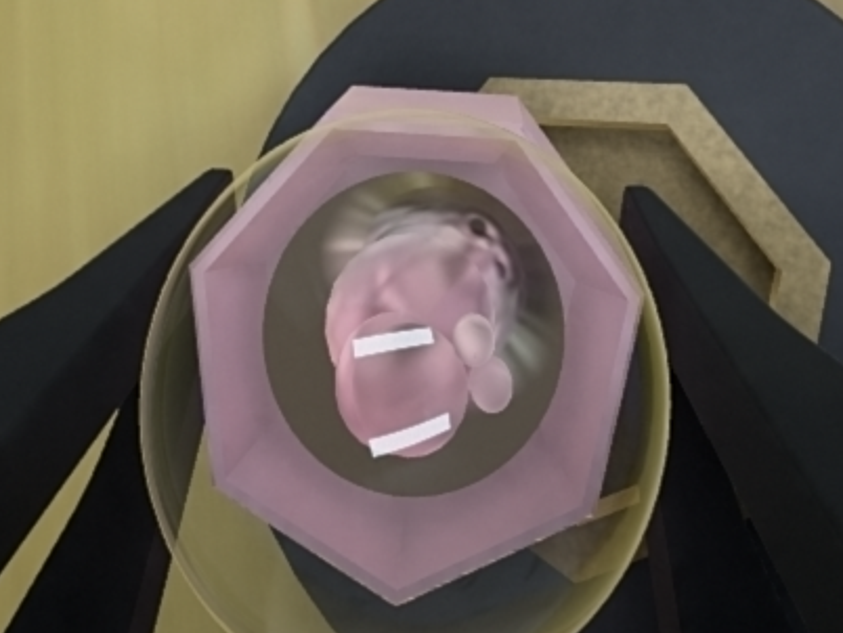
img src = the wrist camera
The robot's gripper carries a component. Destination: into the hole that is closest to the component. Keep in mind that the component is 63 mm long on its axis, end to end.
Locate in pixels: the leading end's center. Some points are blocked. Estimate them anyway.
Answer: [424, 271]
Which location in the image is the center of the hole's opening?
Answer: [581, 299]
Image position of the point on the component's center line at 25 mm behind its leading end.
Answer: [418, 313]
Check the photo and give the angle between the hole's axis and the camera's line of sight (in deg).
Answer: 7°
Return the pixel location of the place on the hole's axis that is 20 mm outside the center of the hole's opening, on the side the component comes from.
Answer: [562, 311]
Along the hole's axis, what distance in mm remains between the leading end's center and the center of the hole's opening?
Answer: Hard to tell from nearly end-on: roughly 2 to 17 mm. A look from the side would settle it.
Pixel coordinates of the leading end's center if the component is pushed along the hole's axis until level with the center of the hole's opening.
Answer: [444, 267]
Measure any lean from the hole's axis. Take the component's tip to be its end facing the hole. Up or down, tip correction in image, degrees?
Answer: Down 7°
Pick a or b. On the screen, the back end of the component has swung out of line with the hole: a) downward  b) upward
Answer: a
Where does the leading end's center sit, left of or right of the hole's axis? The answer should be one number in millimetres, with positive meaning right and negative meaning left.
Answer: -19
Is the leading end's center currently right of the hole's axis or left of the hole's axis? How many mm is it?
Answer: Left, 19 mm
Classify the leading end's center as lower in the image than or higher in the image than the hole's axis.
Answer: Higher
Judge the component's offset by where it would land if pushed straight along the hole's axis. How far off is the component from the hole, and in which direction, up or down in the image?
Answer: 4 mm up
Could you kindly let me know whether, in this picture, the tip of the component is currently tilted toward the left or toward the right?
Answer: The tip is tilted toward the left.
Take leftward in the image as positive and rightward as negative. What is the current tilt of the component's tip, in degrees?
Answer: 14°
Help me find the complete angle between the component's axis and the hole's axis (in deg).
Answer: 15°
